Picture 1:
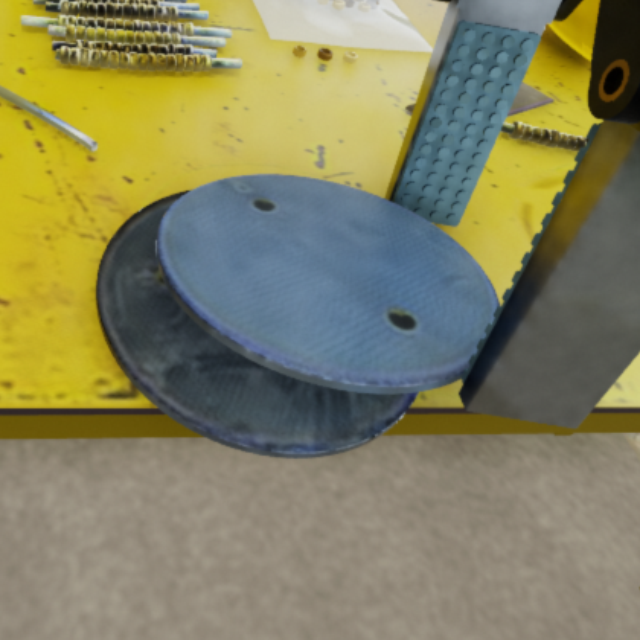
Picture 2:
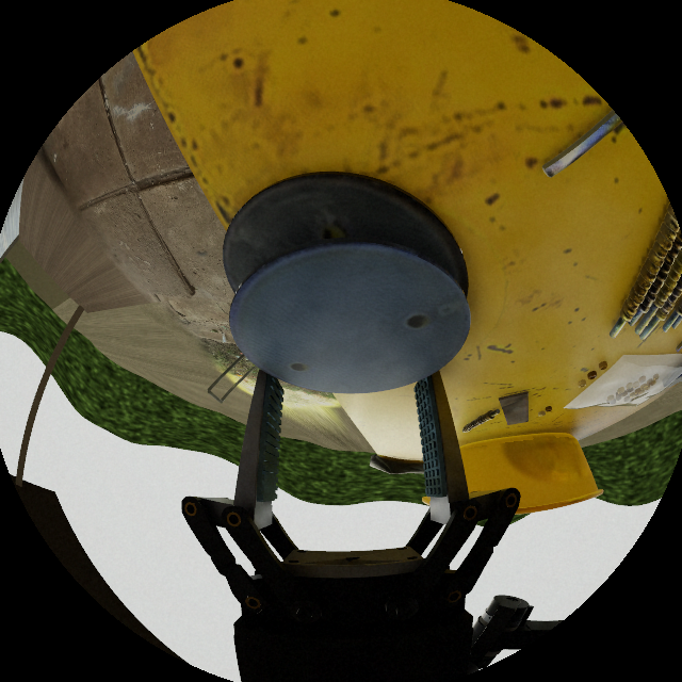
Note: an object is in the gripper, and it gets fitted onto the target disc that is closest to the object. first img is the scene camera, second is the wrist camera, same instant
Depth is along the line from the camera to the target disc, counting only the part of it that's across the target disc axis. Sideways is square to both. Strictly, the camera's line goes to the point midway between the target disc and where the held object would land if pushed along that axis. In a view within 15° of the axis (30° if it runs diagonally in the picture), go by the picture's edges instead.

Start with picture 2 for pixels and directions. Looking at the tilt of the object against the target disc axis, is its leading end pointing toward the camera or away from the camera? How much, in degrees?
away, 4°

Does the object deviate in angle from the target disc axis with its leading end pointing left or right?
left

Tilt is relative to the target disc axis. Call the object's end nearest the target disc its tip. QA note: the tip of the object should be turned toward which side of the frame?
Right

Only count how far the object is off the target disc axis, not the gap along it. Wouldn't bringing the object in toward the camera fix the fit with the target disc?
Yes

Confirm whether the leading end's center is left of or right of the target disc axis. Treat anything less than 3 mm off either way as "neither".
right

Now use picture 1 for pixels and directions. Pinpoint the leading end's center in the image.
(323, 263)

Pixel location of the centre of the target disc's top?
(264, 294)

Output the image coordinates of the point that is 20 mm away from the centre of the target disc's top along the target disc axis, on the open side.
(285, 240)

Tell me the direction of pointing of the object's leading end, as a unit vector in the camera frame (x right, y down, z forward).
[-0.13, 0.83, 0.55]

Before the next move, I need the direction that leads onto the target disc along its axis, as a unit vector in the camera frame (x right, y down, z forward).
[-0.17, 0.72, 0.68]

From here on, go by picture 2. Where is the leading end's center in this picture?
(349, 342)

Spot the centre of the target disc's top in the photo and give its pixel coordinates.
(337, 297)

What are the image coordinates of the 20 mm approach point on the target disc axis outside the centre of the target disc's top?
(324, 346)

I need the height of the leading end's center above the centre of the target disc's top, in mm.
9.5 mm

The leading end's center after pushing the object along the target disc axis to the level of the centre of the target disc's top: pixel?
(353, 321)

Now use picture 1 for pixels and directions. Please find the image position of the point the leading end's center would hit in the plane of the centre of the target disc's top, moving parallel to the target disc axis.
(311, 287)

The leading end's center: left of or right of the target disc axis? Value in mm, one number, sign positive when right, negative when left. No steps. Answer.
10.6

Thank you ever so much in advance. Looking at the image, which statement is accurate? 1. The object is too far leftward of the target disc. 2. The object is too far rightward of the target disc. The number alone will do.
2
